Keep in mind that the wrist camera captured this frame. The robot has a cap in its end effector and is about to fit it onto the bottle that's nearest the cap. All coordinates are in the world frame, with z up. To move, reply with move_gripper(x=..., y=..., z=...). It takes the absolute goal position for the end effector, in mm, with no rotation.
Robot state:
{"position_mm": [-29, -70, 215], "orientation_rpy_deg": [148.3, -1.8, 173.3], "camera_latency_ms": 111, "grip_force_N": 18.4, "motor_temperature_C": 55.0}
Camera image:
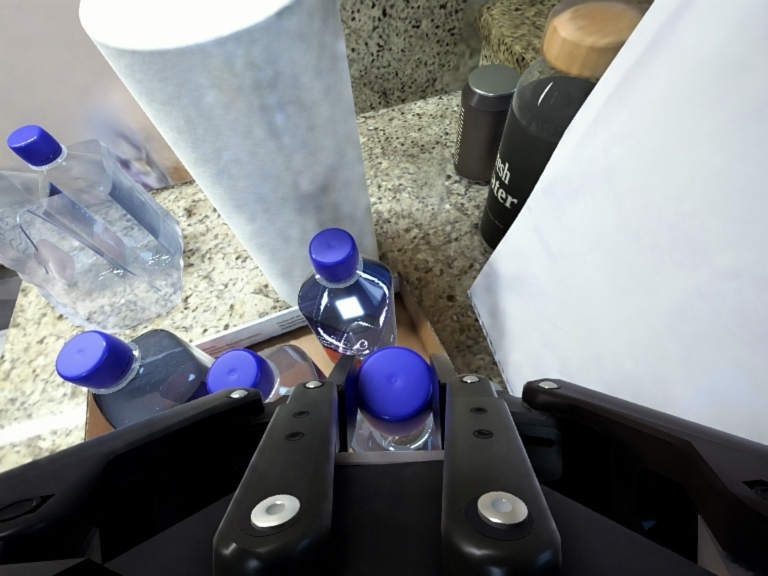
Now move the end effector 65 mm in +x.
move_gripper(x=36, y=-70, z=215)
